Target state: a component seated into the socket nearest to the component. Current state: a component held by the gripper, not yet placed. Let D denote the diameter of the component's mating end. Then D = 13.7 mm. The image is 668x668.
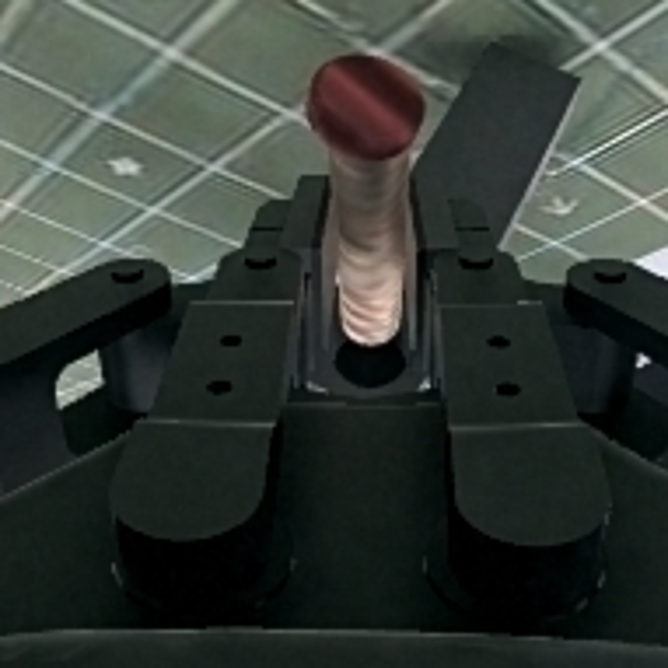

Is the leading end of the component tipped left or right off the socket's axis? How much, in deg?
right, 1 deg
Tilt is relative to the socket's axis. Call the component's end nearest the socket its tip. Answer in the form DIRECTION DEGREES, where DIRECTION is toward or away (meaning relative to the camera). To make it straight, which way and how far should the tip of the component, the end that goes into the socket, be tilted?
away 3
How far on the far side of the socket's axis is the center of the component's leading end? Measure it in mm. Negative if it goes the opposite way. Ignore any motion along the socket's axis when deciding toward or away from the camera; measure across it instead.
5.4
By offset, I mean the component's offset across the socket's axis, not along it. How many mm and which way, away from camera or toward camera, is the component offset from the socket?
5.4 mm away from the camera.
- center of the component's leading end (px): [370, 319]
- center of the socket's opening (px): [370, 352]
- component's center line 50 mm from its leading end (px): [370, 207]
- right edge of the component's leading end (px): [400, 320]
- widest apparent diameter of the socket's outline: 77 px
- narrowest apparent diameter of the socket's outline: 70 px
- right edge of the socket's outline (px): [409, 354]
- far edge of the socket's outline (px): [372, 317]
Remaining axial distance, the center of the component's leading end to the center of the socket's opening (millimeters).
Unclear from this far: about 0 to 20 mm. A closer look would settle it.
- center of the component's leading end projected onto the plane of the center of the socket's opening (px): [370, 332]
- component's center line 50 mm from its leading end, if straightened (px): [375, 218]
